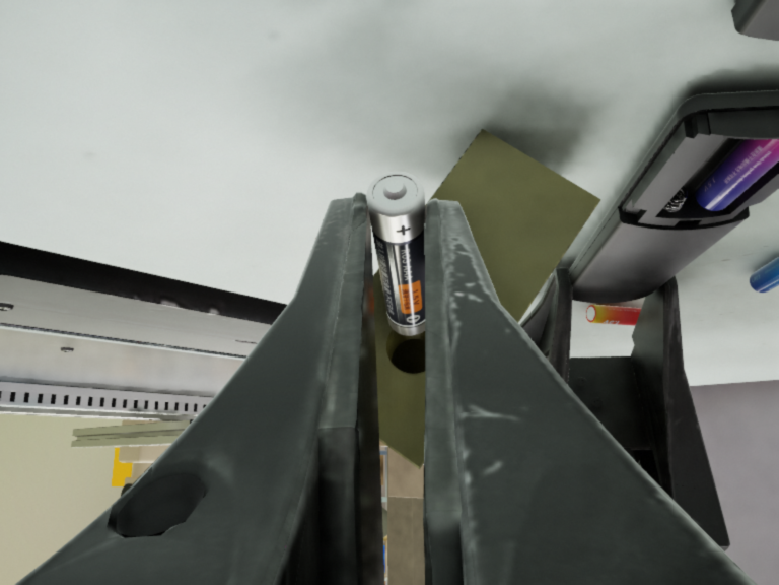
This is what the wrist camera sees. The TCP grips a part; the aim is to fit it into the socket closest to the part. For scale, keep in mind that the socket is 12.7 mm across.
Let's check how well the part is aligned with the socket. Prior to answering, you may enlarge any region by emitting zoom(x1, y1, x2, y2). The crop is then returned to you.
zoom(320, 160, 560, 400)
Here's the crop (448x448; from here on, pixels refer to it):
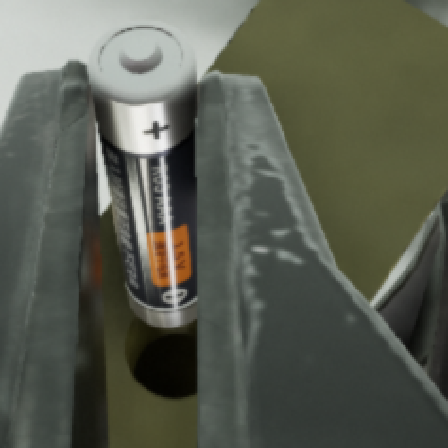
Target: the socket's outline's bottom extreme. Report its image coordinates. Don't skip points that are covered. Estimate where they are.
x=175, y=398
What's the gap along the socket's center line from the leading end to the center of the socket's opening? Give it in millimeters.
Hard to tell when looking along the axis: probably 2 to 17 mm. A look from the side would help.
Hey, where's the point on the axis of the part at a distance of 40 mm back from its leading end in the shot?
x=142, y=76
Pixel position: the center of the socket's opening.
x=174, y=347
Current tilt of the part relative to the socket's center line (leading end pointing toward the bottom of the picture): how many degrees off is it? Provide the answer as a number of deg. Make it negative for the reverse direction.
18
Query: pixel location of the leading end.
x=169, y=294
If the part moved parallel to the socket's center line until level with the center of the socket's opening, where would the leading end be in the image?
x=169, y=303
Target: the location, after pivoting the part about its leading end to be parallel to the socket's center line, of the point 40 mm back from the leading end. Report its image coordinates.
x=160, y=198
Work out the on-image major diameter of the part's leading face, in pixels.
82 px
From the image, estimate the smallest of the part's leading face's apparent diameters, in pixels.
71 px
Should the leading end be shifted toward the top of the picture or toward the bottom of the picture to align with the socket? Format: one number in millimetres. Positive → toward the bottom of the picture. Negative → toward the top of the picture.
5.6
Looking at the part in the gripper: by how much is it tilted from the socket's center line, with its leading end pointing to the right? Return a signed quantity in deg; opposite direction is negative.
2
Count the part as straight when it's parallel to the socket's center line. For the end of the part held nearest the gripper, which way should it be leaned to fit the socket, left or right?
right
